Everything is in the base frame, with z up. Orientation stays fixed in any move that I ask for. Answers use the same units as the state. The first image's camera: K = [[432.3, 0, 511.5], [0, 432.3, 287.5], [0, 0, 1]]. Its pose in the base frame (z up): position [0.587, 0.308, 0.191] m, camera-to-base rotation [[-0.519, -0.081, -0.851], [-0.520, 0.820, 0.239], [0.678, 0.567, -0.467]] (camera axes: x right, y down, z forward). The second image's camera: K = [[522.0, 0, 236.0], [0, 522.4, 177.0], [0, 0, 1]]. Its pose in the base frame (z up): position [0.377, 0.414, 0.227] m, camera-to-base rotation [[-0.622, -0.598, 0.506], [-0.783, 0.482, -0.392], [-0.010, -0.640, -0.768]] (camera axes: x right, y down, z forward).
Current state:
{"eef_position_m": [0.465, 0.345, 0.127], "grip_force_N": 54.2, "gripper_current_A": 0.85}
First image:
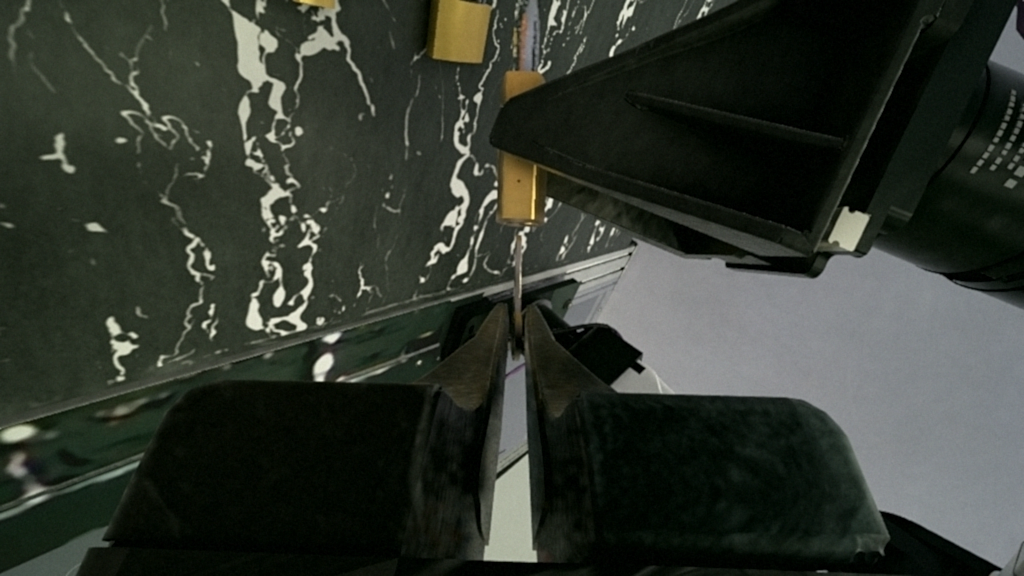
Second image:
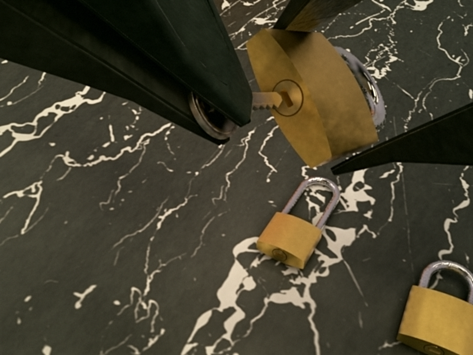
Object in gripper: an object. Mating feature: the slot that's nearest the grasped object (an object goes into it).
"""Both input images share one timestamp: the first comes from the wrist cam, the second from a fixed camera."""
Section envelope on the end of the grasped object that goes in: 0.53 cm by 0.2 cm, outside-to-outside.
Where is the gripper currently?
[0.465, 0.345, 0.127]
